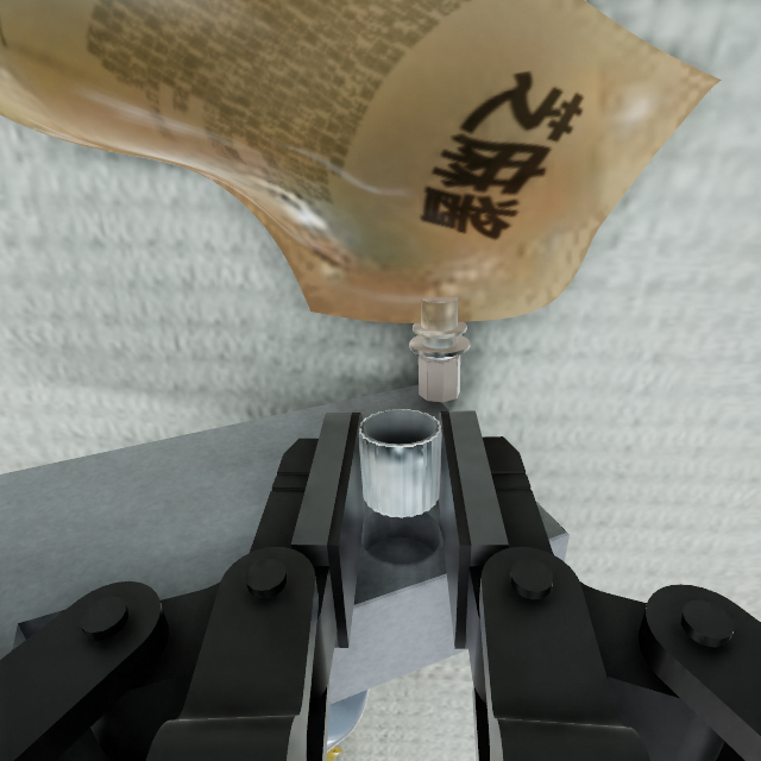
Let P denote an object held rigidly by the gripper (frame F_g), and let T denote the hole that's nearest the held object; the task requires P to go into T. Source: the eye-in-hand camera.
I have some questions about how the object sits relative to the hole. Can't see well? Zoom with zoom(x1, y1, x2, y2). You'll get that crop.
zoom(270, 400, 470, 600)
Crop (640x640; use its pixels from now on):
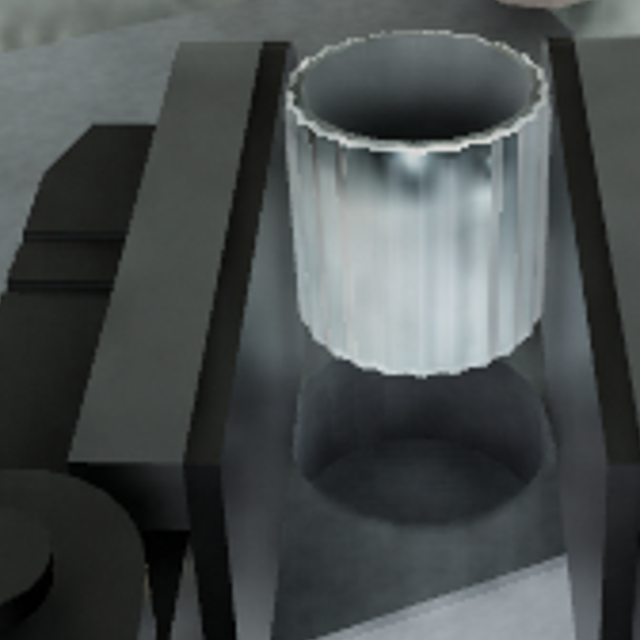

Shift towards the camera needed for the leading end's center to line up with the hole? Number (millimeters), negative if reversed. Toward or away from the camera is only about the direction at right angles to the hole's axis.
0.1

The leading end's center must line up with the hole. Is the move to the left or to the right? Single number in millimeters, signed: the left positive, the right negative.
0.1

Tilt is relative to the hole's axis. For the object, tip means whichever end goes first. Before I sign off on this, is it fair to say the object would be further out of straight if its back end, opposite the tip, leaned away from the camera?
Yes

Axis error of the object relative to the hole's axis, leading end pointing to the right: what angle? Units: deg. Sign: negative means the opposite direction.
1
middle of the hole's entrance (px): (418, 426)
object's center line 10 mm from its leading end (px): (418, 170)
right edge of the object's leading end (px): (544, 308)
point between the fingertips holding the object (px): (419, 228)
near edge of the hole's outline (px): (418, 527)
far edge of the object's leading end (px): (421, 243)
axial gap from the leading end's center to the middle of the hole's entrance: 9.8 mm
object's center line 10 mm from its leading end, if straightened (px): (421, 180)
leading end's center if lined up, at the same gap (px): (418, 310)
